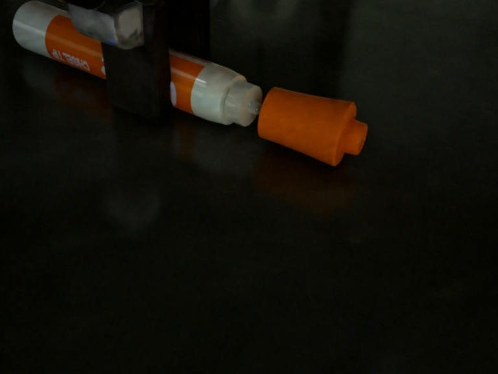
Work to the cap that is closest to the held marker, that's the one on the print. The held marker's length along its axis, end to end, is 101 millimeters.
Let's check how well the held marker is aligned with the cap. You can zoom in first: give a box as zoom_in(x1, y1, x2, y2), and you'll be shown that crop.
zoom_in(130, 10, 310, 190)
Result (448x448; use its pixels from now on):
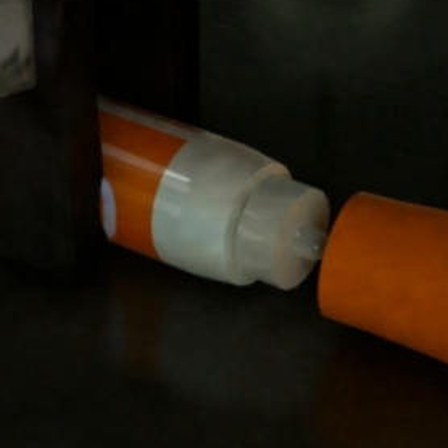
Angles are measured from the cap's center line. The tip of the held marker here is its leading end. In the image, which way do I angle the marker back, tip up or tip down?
Tip up
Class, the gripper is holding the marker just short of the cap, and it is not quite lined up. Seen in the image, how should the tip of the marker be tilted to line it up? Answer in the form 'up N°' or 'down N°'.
up 4°
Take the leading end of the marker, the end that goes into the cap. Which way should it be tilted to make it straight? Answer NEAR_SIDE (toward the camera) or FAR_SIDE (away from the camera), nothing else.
FAR_SIDE
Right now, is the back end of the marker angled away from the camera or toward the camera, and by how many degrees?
Away from the camera, 7 degrees
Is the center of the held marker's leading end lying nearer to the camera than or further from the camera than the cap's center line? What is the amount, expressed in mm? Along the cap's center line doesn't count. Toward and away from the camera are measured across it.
0 mm
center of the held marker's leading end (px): [328, 250]
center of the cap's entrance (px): [345, 255]
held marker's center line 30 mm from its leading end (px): [131, 176]
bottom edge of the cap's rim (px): [329, 312]
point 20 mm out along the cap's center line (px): [197, 212]
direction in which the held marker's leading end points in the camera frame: [0.83, 0.37, -0.41]
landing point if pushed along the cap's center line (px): [345, 255]
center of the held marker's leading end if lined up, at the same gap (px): [328, 250]
